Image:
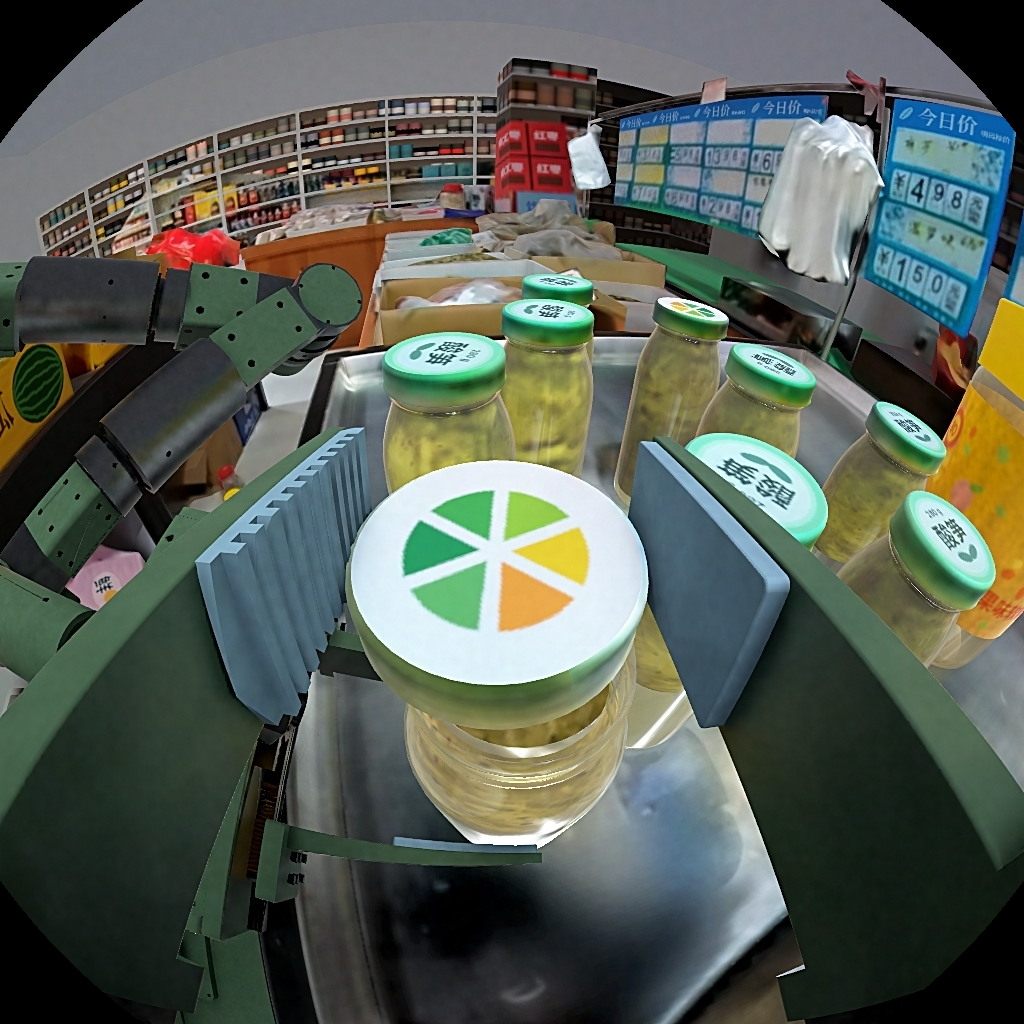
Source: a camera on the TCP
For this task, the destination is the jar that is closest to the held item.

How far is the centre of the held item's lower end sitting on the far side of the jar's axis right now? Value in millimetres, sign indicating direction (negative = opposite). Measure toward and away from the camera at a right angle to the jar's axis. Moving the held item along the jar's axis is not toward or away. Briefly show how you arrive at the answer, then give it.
Lower end at (497, 595), jar at (522, 648)
Gap along the axis ≈ 6.8 mm
Pushed straight on, it lands at (497, 615)
Its miss has a component of 32.2 px away from the camera
Scale that way ≈ 4.38 px/mm
Offset = 32.2 / 4.38 = 7.4 mm
Final answer: 7.4
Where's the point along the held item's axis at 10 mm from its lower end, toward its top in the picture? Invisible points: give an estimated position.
(496, 560)
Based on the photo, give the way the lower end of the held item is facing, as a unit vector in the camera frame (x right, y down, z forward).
[-0.01, 0.73, 0.68]
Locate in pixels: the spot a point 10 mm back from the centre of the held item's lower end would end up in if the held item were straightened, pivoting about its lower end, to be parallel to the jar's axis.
(496, 560)
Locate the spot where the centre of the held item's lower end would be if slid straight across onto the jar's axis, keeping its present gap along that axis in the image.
(523, 630)
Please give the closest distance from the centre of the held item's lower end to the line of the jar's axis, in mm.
8.9
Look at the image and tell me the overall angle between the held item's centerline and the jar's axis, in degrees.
1
